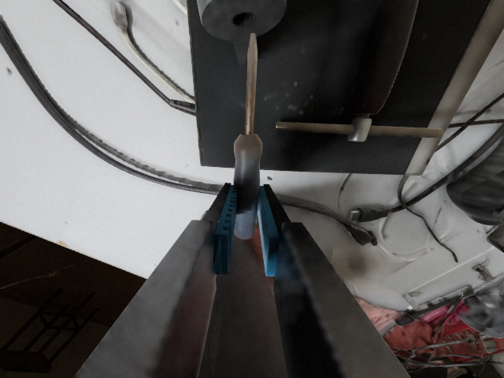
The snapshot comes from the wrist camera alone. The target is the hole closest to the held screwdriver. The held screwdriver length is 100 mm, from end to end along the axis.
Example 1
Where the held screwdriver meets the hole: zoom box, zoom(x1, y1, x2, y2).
zoom(180, 0, 310, 130)
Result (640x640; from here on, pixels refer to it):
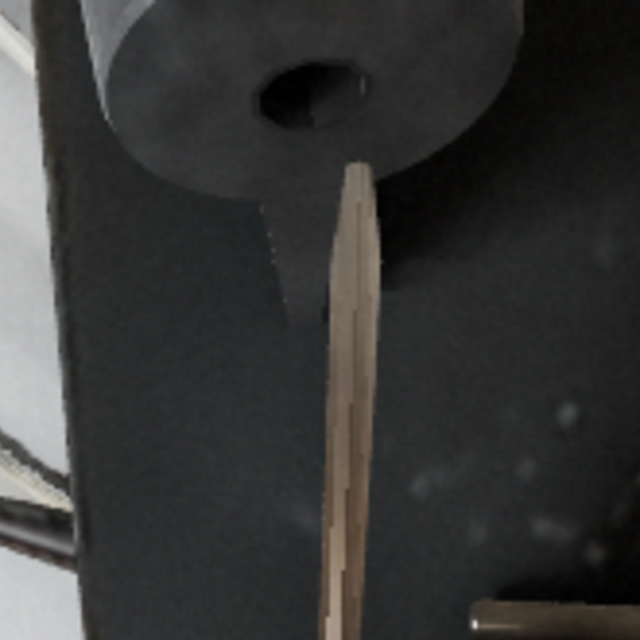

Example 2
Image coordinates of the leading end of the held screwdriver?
[359, 159]

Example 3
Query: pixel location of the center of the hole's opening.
[311, 97]

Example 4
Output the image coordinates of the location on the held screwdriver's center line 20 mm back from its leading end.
[347, 468]

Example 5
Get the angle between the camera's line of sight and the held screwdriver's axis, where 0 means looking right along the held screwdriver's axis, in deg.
70

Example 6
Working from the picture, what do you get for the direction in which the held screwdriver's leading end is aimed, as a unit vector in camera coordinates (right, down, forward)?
[0.05, -0.89, -0.45]

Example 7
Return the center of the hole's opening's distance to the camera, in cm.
8.1 cm

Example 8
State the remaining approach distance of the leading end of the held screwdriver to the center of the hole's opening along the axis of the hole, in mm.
3.2 mm

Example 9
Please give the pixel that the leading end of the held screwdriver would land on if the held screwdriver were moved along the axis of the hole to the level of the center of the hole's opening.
[354, 102]

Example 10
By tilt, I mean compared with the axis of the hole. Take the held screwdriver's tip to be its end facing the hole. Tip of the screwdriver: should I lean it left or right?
Left.

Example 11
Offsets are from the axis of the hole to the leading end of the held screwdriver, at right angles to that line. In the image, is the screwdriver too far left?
No

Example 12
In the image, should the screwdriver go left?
Yes

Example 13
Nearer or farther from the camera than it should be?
farther

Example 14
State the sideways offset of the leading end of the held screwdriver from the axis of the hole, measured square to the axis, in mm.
3.5
